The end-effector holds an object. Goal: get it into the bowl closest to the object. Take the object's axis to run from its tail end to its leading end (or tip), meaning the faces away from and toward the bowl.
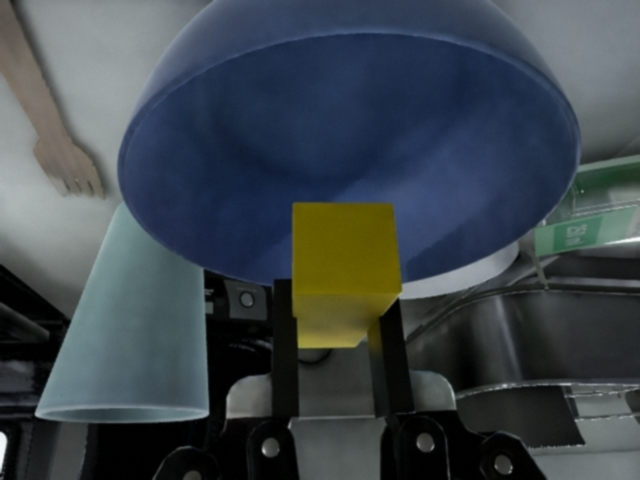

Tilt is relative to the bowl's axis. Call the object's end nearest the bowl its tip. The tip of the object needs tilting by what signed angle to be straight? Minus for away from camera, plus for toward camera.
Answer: -4.3°

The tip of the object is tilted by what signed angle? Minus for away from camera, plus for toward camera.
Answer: +4.3°

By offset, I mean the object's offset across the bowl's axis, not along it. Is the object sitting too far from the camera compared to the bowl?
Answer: No

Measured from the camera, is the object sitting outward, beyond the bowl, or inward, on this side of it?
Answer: Inward

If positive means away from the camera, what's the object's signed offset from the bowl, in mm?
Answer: -17 mm

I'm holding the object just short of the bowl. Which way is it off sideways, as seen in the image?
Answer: Left.
